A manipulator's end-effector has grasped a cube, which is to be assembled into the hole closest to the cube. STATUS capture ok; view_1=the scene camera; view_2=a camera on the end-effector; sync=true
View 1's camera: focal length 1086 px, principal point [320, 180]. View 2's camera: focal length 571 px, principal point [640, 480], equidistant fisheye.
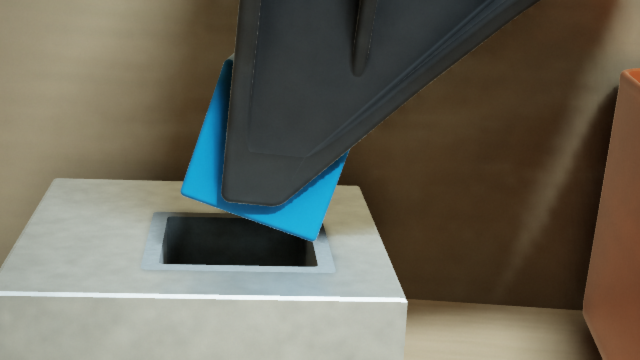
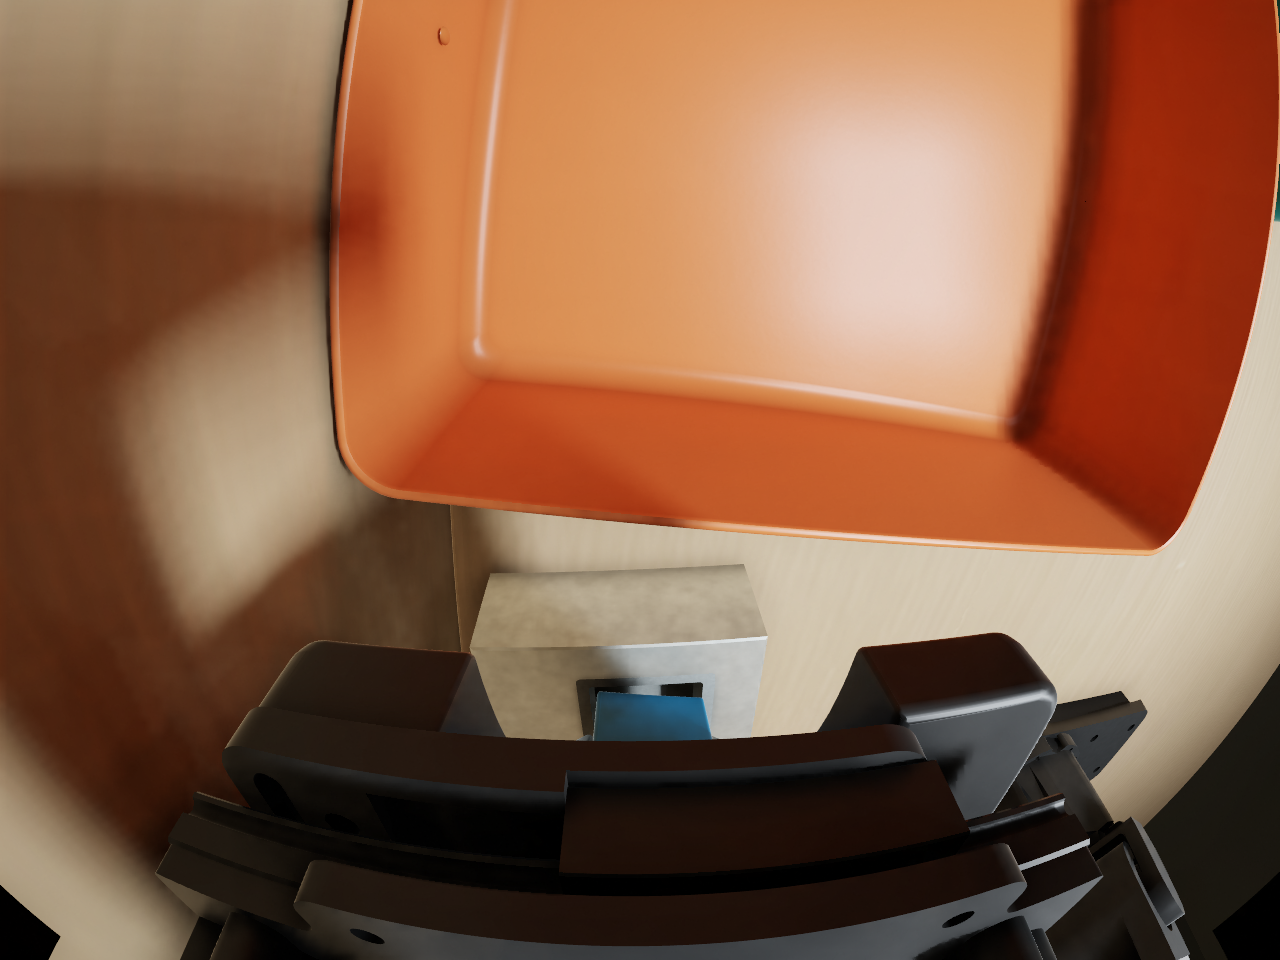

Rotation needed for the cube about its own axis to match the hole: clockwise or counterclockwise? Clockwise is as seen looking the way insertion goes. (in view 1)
Counterclockwise
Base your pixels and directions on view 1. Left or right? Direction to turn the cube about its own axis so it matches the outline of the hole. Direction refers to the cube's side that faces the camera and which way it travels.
Right
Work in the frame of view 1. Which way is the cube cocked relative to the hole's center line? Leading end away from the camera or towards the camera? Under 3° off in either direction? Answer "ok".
ok
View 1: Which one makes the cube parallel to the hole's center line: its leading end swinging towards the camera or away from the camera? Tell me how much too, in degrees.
Away, 1°
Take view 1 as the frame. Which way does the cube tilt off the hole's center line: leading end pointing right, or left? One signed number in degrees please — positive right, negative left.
-17
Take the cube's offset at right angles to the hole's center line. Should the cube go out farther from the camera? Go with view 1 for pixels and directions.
No
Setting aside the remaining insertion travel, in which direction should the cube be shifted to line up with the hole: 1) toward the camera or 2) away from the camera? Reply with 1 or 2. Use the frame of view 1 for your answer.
1
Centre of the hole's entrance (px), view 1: [238, 240]
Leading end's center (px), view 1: [253, 203]
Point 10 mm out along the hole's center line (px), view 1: [239, 195]
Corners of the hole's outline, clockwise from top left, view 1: [167, 216], [307, 219], [318, 267], [158, 263]
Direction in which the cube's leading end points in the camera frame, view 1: [-0.34, 0.92, 0.21]
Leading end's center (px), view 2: [645, 735]
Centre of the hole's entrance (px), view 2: [646, 720]
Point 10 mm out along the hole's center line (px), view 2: [648, 746]
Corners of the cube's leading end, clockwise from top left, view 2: [597, 689], [703, 696], [690, 775], [591, 770]
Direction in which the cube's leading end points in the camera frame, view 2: [-0.02, -0.17, 0.99]
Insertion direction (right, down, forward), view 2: [-0.04, -0.45, 0.89]
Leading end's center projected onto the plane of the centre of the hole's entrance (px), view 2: [644, 714]
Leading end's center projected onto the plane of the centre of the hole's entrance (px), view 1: [252, 239]
